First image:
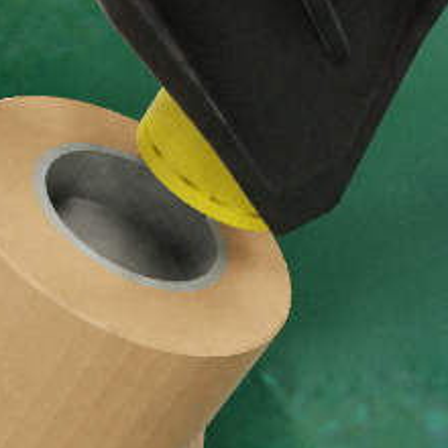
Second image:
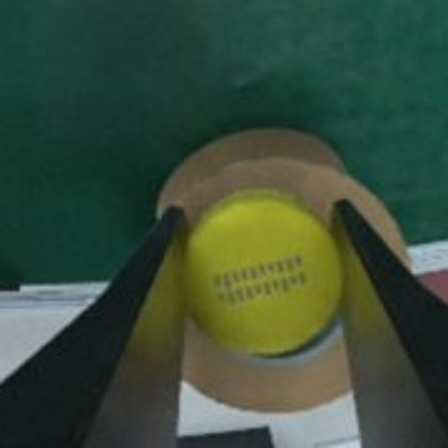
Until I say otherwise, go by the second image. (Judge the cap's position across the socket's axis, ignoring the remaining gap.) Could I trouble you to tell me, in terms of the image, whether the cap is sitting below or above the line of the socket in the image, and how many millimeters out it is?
Above, 11 mm

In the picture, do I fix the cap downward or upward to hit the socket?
Fix it downward in the picture.

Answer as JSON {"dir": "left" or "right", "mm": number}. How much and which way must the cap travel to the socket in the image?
{"dir": "right", "mm": 4}

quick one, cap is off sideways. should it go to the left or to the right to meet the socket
to the right
